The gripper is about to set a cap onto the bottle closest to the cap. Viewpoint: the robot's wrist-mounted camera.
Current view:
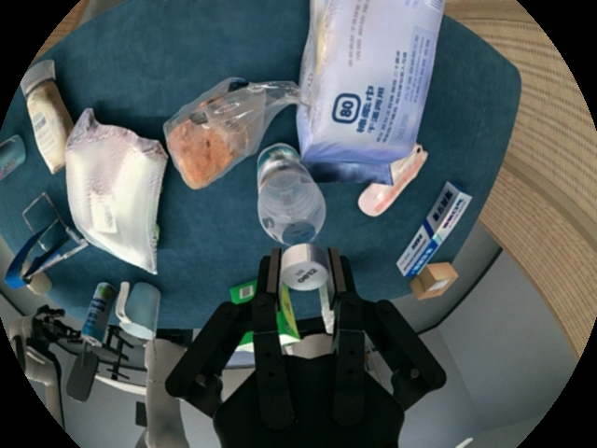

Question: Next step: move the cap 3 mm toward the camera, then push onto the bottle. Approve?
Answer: Not yet. Swing the cap's tail end 9.8° right and 2.6° away from the camera, pivoting on its leading end. Then make that move, and push it straight on.
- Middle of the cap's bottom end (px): (304, 259)
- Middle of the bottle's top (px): (302, 247)
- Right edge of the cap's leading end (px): (326, 255)
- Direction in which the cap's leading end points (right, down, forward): [-0.01, -0.62, 0.79]
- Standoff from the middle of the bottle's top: 8 mm
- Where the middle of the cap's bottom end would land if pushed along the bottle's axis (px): (302, 251)
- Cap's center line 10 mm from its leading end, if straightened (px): (307, 270)
